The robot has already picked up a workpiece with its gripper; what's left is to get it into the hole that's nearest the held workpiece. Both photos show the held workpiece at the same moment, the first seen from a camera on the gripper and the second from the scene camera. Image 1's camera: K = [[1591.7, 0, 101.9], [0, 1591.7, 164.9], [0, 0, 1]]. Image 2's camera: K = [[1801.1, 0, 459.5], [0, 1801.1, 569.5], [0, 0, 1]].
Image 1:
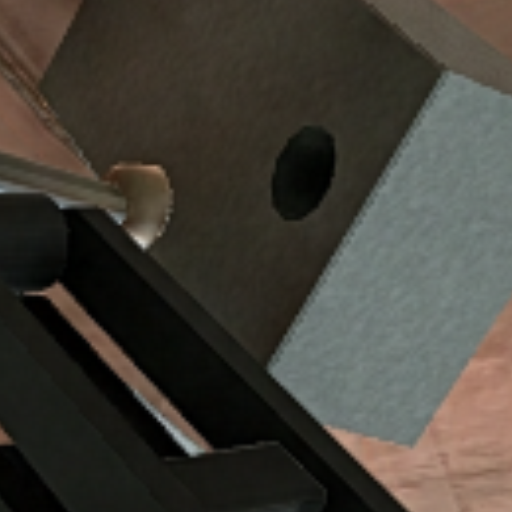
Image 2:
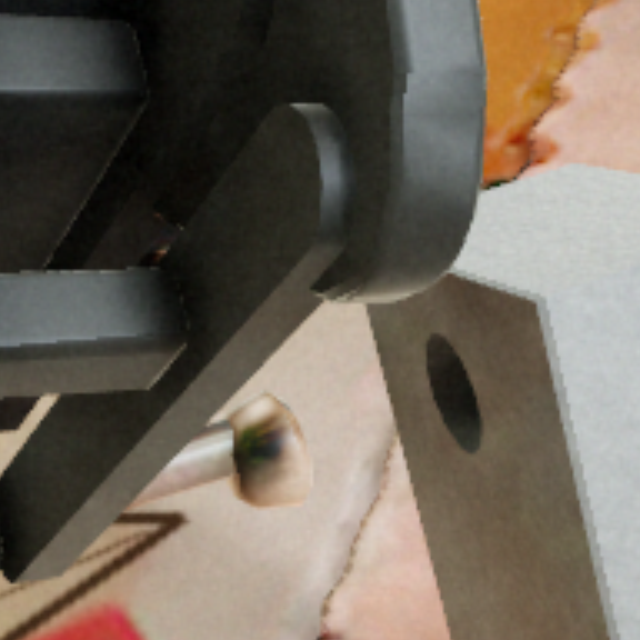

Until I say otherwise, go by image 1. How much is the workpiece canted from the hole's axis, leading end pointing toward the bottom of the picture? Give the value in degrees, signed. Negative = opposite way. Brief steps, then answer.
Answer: Leading end at x=151, y=211
10 mm back along its center line: x=68, y=188
If it were straight, that would be at x=68, y=185
The difference has a component of 2.6 px toward the bottom of the picture
At about 10.14 px/mm, that's 2.6 / 10.14 = 0.3 mm
Its tail end leans asin(0.3 / 10) = 2° that way, so its leading end points toward the top of the picture
Answer: -2
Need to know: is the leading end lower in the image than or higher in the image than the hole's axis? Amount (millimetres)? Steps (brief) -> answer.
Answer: Leading end at x=151, y=211, hole at x=302, y=172
Gap along the axis ≈ 16.4 mm
Pushed straight in, it lands at x=277, y=252
Its miss has a component of 83.3 px toward the bottom of the picture
Scale that way ≈ 9.37 px/mm
Offset = 83.3 / 9.37 = 8.9 mm
Answer: lower, 8.9 mm
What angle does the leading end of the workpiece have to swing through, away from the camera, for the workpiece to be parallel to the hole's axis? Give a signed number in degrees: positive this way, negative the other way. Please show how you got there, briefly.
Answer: If it were straight, the workpiece would be seen about 59° from end-on
It's seen about 57° from end-on
Its tail end leans 59 - 57 = 2° nearer to the camera, so its leading end points further from the camera
Answer: -2
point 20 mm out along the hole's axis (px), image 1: x=149, y=118
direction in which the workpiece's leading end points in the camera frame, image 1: [0.83, 0.25, 0.51]
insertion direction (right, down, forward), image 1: [0.83, 0.28, 0.48]
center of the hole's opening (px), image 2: x=453, y=394
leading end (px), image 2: x=295, y=443
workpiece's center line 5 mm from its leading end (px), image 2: x=235, y=462
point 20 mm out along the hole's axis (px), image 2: x=234, y=471
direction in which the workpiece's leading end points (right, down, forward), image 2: [0.90, -0.31, 0.32]
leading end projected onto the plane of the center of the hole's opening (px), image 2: x=484, y=376
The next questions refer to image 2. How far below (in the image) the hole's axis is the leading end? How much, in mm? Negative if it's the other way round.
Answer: -0.5
